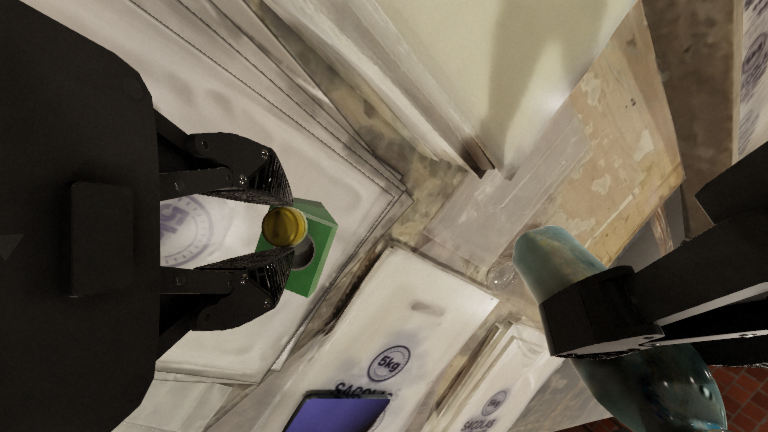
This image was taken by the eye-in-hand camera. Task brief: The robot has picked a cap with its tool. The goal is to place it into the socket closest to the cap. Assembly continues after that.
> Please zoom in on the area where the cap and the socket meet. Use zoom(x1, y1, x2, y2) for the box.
zoom(220, 160, 350, 290)
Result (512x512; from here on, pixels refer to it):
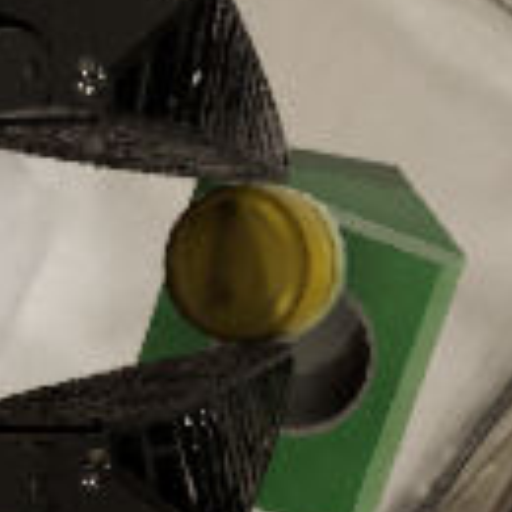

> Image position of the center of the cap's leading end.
(272, 263)

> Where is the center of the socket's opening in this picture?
(293, 352)

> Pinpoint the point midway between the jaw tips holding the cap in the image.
(268, 263)

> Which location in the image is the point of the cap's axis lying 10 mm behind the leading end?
(246, 263)

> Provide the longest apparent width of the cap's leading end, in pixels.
156

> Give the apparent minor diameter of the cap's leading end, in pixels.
147

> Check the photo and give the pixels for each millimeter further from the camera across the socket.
5.2

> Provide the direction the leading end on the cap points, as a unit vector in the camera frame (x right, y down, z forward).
[0.12, 0.03, 0.99]

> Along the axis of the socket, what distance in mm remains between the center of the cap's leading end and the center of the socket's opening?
3.3 mm

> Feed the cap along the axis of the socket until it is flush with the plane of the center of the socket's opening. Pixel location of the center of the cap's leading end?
(279, 261)

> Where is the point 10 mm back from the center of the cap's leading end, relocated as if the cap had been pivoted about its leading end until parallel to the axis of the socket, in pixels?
(248, 268)

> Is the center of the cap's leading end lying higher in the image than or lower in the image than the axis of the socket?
higher

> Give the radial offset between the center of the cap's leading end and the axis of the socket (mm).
17.0
